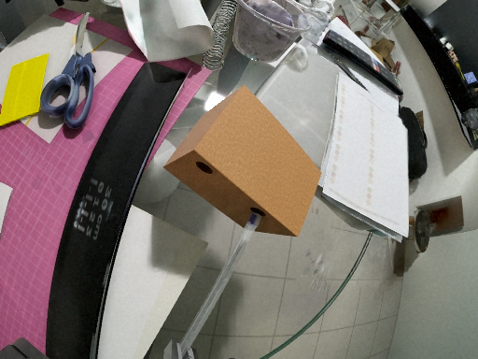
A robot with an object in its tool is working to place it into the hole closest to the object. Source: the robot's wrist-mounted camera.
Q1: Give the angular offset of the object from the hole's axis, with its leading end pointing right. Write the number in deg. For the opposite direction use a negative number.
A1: 0.3

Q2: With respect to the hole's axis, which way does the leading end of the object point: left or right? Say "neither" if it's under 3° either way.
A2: neither

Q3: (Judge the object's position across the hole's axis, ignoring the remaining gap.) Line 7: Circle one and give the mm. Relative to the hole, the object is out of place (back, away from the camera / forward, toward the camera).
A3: Back, away from the camera, 7 mm

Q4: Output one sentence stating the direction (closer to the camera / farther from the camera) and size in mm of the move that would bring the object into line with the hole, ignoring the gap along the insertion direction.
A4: Move it 7 mm closer to the camera.
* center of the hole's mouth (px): (258, 211)
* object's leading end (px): (256, 214)
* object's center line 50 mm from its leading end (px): (224, 276)
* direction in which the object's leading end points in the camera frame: [0.45, -0.79, 0.42]
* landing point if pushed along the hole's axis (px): (256, 214)
